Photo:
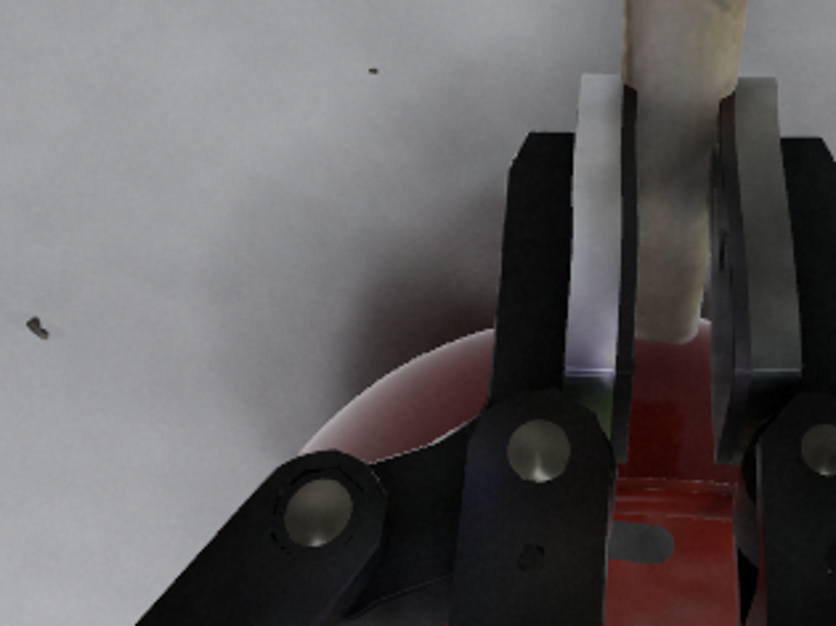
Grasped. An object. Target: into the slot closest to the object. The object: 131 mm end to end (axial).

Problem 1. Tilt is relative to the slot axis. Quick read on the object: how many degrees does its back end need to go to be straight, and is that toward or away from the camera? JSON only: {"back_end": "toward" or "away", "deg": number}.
{"back_end": "away", "deg": 13}
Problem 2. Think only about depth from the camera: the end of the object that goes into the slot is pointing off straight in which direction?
Away from the camera
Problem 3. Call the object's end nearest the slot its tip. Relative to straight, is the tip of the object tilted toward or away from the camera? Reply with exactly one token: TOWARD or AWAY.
AWAY
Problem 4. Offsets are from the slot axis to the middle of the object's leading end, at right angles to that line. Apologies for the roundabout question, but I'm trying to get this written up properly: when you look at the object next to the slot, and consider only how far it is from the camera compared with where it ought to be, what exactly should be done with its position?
Move it closer to the camera
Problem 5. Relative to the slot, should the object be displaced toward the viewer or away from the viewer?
Toward the viewer
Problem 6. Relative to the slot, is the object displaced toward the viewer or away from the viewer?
Away from the viewer
